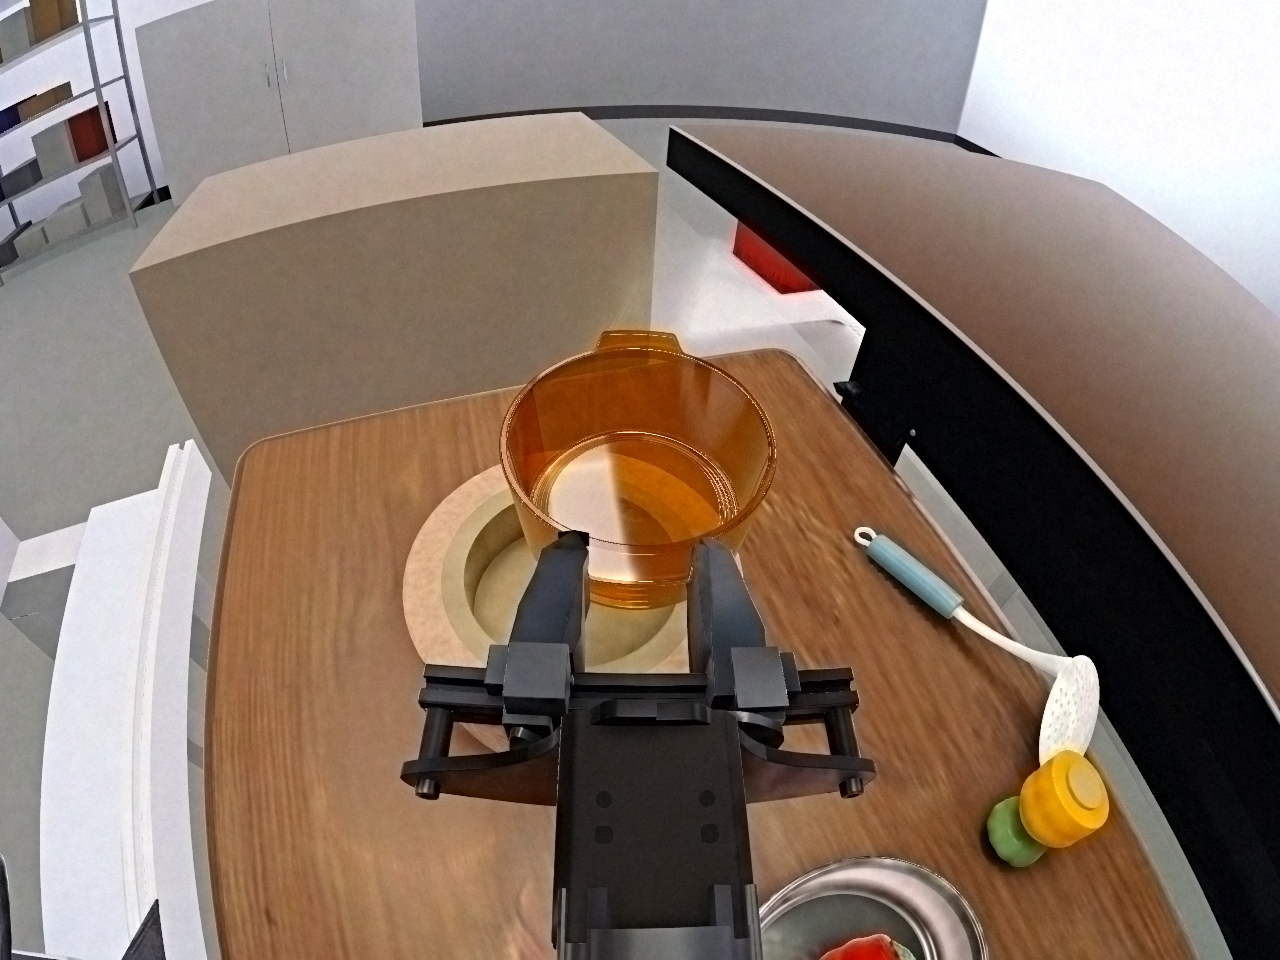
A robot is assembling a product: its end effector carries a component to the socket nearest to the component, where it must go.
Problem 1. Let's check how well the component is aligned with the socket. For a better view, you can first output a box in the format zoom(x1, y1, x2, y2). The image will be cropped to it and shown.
zoom(410, 380, 910, 880)
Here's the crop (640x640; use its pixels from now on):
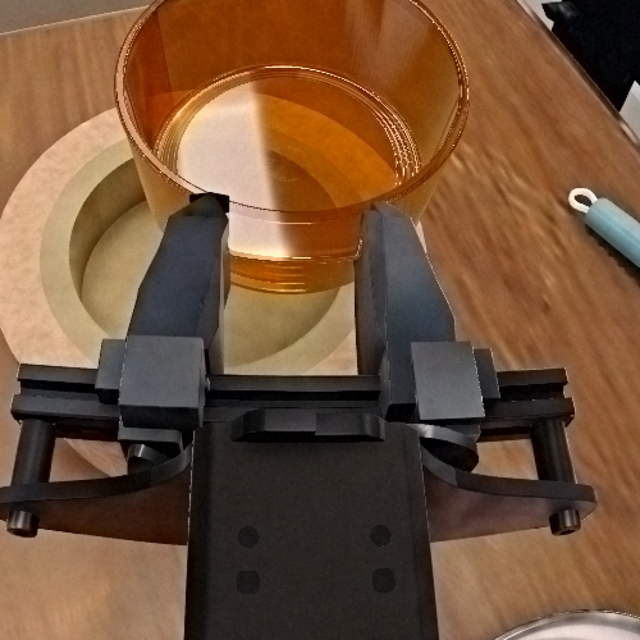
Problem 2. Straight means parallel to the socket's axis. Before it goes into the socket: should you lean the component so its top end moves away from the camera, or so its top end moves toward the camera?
away
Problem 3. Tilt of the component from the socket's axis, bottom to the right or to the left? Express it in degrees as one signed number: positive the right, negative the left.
1
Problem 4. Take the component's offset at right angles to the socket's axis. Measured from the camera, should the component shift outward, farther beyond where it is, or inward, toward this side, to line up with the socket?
Inward
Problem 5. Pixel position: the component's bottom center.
(286, 168)
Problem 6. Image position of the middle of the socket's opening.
(207, 242)
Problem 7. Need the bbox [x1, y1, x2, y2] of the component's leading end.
[145, 64, 427, 296]
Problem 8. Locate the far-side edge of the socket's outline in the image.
(213, 138)
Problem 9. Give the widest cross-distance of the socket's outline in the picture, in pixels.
279
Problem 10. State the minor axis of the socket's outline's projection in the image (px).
228
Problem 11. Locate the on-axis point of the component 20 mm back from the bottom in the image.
(289, 122)
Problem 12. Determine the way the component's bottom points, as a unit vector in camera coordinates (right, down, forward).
[-0.05, 0.62, 0.78]
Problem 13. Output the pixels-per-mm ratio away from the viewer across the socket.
2.8
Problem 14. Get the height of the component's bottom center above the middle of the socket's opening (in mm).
27.1
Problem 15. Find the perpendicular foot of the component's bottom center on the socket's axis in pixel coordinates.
(204, 184)
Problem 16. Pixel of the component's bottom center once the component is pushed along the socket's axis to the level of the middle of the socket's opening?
(282, 226)
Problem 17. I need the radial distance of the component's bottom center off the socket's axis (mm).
23.1
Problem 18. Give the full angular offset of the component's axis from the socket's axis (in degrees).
5
